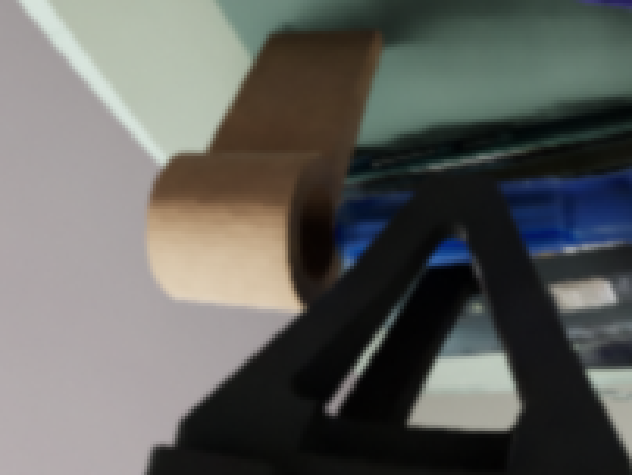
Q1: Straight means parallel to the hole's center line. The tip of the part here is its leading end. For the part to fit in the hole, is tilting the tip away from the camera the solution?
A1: Yes
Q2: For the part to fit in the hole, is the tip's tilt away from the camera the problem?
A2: No
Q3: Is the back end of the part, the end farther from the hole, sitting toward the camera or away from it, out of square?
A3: Away from it
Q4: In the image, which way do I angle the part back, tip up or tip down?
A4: Tip up
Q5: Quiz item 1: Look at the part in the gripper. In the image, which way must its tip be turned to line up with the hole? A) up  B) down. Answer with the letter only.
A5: A
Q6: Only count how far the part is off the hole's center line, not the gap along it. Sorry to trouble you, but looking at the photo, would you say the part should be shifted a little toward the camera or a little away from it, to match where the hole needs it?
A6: toward
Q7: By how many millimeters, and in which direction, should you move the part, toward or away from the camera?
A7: 4.7 mm toward the camera
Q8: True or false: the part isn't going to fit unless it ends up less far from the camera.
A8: True
